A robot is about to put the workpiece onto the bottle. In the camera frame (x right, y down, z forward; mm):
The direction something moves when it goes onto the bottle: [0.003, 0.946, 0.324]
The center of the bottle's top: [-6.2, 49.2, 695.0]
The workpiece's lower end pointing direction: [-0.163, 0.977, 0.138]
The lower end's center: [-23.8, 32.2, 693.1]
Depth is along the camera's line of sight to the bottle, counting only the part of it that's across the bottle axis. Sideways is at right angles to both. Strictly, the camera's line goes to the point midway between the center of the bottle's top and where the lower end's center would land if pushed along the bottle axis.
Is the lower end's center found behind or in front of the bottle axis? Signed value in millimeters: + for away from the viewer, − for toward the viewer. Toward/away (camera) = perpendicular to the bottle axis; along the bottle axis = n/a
+4.1
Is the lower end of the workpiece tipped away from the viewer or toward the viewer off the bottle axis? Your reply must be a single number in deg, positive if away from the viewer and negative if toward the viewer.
-11
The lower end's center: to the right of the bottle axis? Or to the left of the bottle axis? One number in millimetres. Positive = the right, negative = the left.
-17.4
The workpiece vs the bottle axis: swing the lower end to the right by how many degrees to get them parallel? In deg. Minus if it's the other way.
+10
